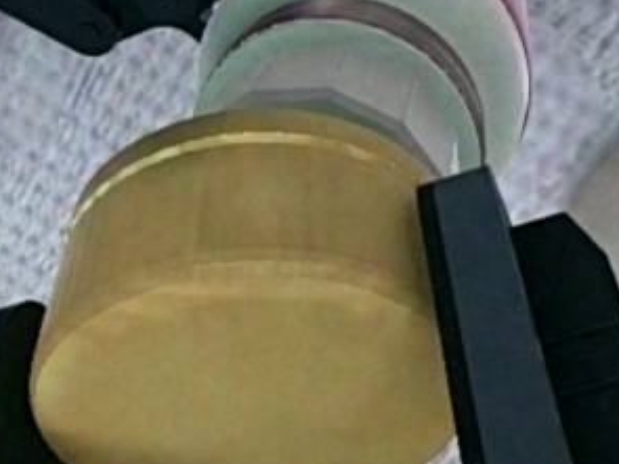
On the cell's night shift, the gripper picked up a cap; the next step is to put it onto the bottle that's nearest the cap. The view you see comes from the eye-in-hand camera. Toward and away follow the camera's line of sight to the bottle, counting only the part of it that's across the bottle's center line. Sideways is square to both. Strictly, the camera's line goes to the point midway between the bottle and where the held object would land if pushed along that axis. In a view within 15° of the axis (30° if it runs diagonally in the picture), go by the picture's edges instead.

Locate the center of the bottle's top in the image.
(309, 222)
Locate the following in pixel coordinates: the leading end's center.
(266, 250)
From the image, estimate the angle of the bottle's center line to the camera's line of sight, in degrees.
36
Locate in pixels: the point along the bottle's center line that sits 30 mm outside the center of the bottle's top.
(229, 434)
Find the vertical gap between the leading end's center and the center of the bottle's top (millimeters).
8.2
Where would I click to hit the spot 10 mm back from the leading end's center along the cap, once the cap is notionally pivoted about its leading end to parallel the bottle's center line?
(238, 314)
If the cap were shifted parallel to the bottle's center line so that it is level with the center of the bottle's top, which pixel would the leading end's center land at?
(284, 206)
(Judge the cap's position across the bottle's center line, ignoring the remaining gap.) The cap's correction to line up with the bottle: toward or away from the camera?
Away
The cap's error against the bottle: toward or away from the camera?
Toward
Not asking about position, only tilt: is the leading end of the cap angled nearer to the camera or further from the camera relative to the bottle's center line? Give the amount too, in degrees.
10 degrees nearer
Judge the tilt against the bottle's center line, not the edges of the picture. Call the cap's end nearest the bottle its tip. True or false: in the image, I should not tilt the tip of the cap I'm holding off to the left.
True
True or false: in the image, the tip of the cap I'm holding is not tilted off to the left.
False
